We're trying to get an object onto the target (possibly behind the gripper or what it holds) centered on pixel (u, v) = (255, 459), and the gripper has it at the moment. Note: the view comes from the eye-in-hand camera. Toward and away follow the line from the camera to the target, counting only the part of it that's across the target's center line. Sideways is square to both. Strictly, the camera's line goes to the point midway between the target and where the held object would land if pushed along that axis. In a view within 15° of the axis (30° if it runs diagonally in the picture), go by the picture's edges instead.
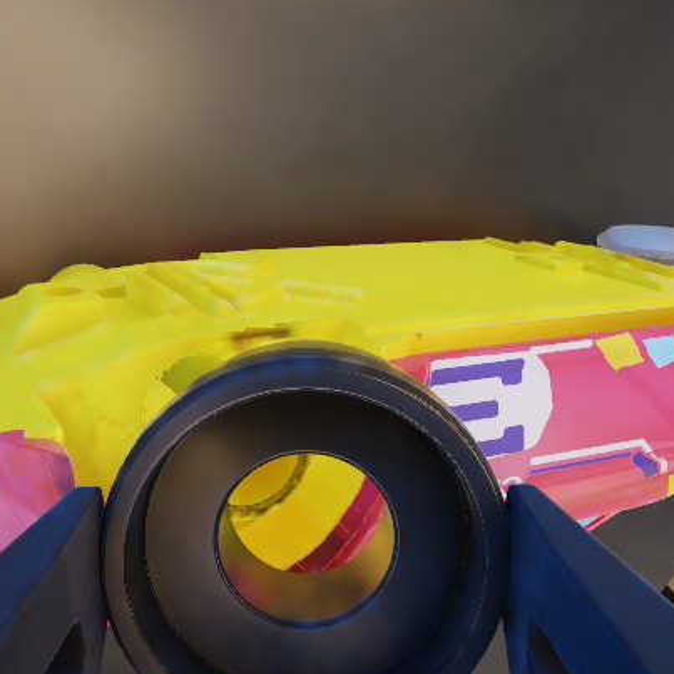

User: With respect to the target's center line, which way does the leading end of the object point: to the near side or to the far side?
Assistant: far side

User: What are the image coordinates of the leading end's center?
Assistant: (306, 498)

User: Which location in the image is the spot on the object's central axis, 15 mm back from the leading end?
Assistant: (306, 539)

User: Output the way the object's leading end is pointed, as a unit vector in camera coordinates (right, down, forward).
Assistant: [-0.03, -0.13, 0.99]

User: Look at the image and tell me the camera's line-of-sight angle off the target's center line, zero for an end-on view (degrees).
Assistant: 33°

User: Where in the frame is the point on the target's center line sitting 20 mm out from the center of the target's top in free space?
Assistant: (316, 515)

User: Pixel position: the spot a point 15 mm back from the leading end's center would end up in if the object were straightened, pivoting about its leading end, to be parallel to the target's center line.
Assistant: (362, 547)

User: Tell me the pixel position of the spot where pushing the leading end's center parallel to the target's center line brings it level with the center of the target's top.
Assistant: (258, 455)
